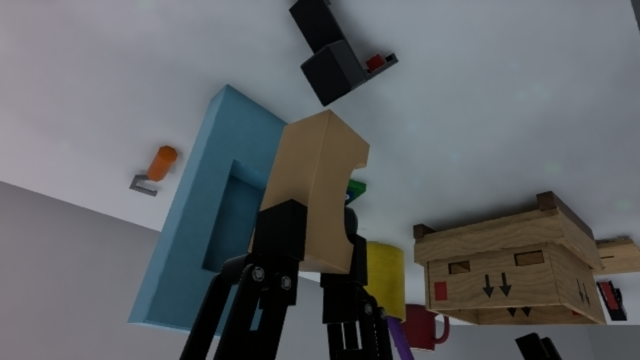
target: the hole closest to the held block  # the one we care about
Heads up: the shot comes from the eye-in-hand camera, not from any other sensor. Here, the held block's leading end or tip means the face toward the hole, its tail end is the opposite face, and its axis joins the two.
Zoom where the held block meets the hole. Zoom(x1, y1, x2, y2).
zoom(110, 60, 400, 350)
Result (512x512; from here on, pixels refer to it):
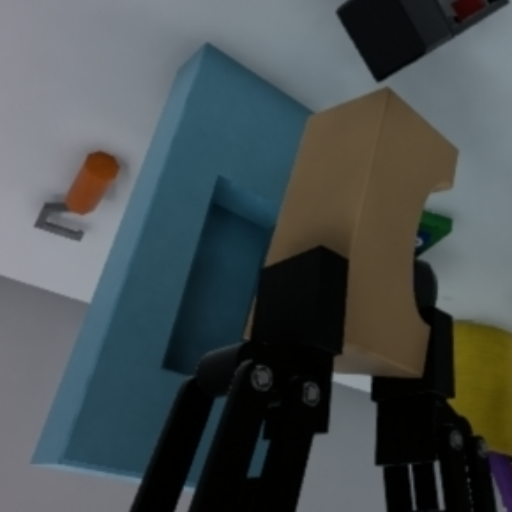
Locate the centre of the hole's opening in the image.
[237, 281]
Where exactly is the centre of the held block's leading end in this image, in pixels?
[319, 242]
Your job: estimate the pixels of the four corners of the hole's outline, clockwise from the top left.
[217, 174], [295, 214], [257, 396], [160, 368]
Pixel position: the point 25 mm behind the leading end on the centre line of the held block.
[394, 230]
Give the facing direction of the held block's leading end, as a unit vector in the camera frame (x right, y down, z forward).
[-0.73, 0.15, 0.67]
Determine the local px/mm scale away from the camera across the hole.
2.9
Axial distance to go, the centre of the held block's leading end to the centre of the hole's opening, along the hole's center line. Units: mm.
37.6 mm
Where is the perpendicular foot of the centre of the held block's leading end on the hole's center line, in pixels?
[316, 249]
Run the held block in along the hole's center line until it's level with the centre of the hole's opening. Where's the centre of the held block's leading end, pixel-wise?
[240, 274]
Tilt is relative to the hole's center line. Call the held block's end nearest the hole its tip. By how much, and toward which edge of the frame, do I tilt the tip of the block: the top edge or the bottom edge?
9° toward the bottom edge
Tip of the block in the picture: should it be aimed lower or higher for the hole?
lower
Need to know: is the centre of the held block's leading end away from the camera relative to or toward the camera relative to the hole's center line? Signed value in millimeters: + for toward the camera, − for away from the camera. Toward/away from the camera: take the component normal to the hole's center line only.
-2.0
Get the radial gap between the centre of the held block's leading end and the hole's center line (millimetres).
2.4 mm
